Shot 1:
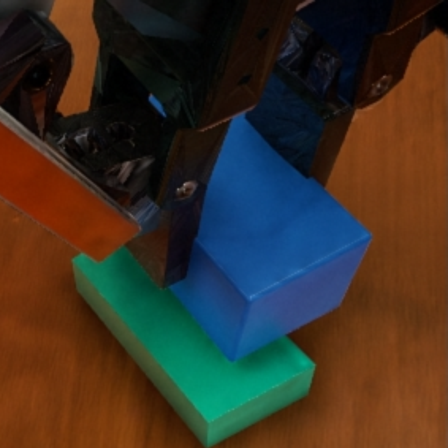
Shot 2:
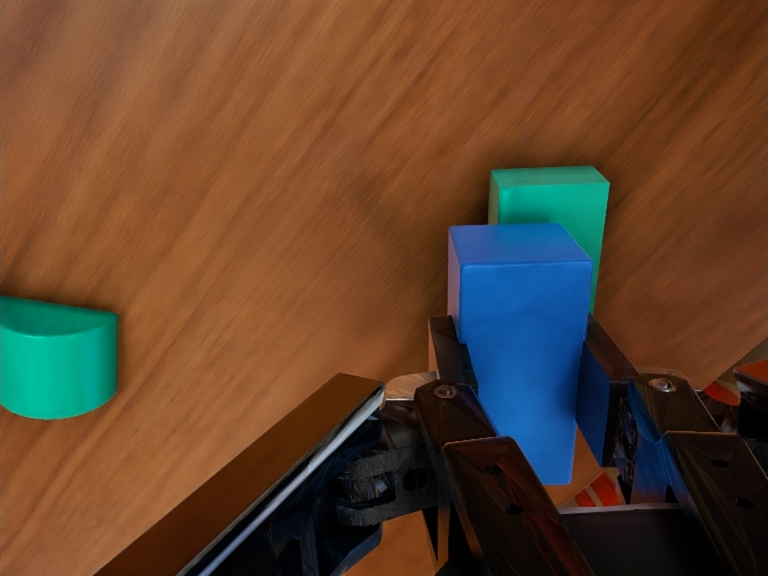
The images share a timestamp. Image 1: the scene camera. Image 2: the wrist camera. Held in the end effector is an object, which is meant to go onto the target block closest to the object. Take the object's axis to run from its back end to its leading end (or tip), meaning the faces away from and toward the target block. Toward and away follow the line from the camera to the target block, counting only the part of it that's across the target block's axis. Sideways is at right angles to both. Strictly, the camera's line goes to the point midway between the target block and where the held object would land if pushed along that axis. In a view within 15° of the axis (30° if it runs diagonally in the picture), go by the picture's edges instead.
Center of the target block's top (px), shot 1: [183, 307]
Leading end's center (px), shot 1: [209, 248]
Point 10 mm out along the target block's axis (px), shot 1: [183, 284]
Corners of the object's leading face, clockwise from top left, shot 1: [95, 198], [190, 147], [341, 307], [230, 365]
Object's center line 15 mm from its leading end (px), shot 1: [216, 213]
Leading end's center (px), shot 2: [499, 328]
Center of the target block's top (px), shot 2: [545, 290]
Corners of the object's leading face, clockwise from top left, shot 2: [448, 224], [561, 221], [545, 419], [445, 422]
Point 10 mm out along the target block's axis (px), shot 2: [554, 308]
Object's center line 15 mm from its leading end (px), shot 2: [510, 354]
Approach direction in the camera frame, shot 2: [-0.02, -0.47, 0.88]
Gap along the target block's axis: 5 mm
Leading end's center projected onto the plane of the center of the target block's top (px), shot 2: [496, 318]
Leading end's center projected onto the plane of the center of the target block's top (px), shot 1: [208, 261]
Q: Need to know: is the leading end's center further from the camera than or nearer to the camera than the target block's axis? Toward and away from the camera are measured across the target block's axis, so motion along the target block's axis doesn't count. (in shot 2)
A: Further
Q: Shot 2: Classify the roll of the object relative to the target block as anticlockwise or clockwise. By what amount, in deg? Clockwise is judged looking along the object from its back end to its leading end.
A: 0.8° clockwise
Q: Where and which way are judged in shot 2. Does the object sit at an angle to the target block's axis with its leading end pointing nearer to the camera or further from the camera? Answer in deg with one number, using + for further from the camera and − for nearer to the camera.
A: 5.6
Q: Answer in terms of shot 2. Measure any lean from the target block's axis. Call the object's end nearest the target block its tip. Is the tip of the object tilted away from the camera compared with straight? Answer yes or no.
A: yes
